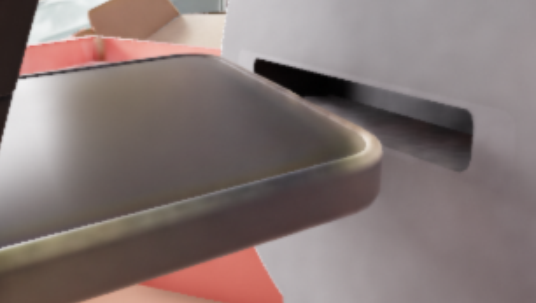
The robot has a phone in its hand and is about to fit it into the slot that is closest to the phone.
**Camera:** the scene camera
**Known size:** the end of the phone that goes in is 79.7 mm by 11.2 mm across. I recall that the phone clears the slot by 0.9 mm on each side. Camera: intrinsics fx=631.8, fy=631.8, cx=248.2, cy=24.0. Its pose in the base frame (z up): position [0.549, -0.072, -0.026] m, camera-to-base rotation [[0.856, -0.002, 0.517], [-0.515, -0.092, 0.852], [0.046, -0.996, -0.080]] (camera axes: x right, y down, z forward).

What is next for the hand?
Tilt the phone's rear end 6° toward the top of the picture and 2° nearer to the camera, pivoting on its leading end. Twist it 7° anticlockwise, as seen from its rear end. Move the phone 0.6 mm further from the camera. Then push it straight in.
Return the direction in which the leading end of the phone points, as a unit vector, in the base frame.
[0.99, -0.01, 0.10]
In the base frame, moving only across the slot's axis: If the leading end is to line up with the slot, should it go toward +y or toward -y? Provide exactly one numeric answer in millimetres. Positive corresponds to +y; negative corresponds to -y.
0.6
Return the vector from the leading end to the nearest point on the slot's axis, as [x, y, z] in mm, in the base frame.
[0.0, 0.6, -0.3]
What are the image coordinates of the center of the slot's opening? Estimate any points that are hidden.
x=338, y=103
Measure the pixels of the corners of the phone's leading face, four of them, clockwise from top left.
x=221, y=52, x=387, y=136, x=384, y=187, x=221, y=88
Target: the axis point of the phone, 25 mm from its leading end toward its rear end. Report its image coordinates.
x=191, y=127
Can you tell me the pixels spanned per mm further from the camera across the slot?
2.5
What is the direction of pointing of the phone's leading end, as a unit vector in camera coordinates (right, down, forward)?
[0.86, -0.10, 0.50]
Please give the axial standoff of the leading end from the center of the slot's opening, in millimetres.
15.6
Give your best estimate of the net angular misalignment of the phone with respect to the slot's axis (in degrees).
6
